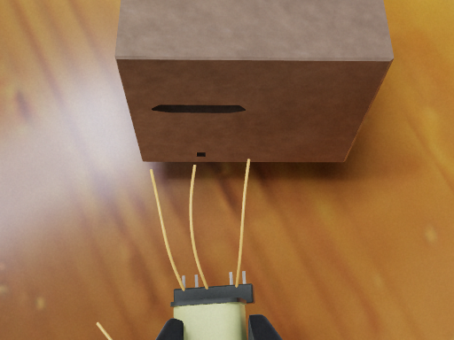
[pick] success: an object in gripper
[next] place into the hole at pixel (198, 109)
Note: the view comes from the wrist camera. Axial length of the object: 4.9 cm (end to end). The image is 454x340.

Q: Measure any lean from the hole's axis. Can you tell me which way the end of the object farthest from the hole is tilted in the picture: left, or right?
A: Right
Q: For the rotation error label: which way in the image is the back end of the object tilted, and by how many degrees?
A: Right, 3°
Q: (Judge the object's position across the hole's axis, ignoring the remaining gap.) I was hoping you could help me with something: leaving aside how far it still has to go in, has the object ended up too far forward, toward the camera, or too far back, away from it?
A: forward
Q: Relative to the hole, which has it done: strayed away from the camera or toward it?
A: toward
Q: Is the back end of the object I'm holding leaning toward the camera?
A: No.
